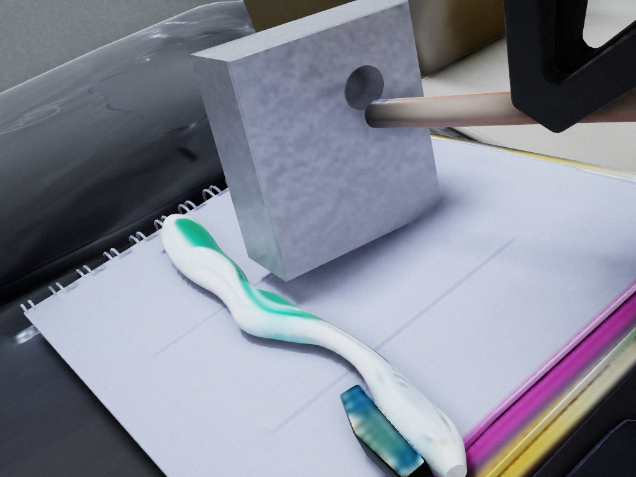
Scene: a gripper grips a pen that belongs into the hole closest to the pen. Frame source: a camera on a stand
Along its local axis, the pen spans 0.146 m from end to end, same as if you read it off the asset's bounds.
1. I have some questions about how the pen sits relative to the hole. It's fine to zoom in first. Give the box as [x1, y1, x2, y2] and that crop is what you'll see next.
[280, 30, 440, 190]
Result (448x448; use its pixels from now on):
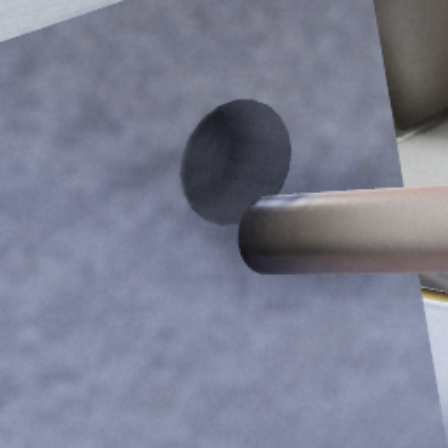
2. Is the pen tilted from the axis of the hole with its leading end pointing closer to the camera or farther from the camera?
Closer
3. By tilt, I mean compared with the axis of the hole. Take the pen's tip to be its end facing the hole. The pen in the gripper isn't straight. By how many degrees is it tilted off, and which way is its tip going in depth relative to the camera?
10°, tip toward the camera
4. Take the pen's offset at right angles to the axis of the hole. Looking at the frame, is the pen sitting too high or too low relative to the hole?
Too low
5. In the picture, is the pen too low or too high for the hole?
It's too low in the picture.
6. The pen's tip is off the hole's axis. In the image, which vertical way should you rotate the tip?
Up
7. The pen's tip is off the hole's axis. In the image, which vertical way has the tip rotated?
Down
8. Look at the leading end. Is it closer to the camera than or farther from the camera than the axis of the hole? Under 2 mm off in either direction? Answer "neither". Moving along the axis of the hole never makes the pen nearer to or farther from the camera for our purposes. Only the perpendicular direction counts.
Farther
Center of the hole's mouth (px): (236, 162)
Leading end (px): (266, 235)
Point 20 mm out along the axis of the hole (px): (343, 181)
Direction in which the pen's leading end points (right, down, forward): [-0.67, -0.09, 0.74]
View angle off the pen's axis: 46°
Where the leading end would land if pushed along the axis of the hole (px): (250, 231)
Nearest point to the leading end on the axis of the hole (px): (252, 165)
